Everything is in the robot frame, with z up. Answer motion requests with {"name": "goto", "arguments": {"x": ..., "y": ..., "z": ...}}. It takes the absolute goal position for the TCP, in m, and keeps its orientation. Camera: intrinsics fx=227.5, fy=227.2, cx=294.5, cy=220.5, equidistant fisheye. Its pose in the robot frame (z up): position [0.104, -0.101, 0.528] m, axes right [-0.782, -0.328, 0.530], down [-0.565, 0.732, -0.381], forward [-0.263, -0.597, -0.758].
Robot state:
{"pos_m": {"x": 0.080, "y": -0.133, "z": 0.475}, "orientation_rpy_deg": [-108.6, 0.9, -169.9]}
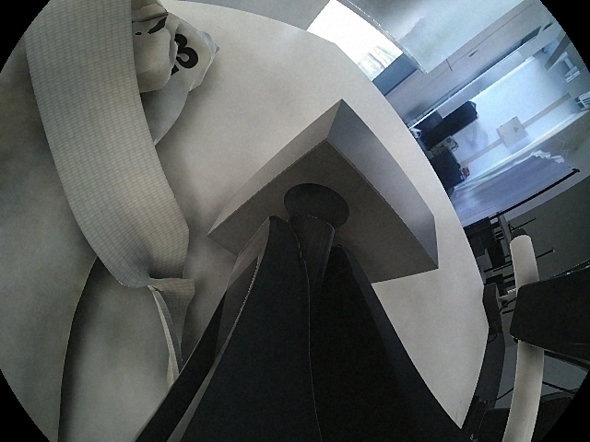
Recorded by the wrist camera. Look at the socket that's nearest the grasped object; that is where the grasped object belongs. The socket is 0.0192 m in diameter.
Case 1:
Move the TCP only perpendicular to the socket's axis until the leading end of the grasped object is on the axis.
{"name": "goto", "arguments": {"x": 0.082, "y": -0.133, "z": 0.479}}
